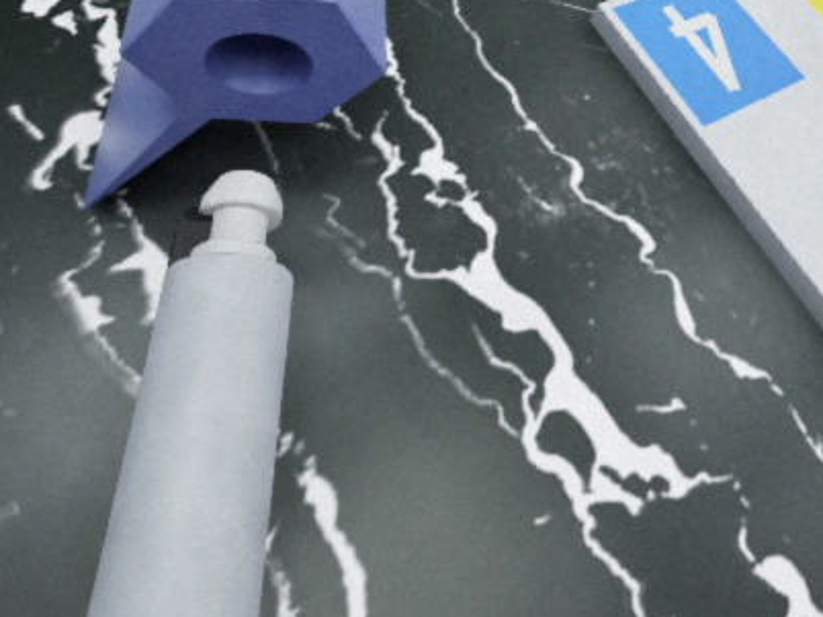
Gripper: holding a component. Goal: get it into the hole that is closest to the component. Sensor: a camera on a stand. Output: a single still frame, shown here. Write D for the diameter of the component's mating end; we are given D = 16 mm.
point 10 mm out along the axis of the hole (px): [253, 120]
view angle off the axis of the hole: 56 degrees
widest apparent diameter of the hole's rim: 110 px
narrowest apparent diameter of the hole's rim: 60 px
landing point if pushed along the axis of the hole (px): [257, 71]
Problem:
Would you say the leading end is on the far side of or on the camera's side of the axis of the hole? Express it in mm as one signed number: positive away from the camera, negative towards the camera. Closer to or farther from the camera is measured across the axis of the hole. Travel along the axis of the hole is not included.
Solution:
1.9
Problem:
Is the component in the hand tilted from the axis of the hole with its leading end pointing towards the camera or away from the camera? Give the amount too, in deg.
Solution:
away, 4 degrees
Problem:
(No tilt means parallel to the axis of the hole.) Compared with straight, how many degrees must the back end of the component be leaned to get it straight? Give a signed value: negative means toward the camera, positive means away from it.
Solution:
+4°
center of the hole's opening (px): [259, 65]
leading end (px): [246, 182]
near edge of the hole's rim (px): [262, 33]
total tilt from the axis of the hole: 5 degrees
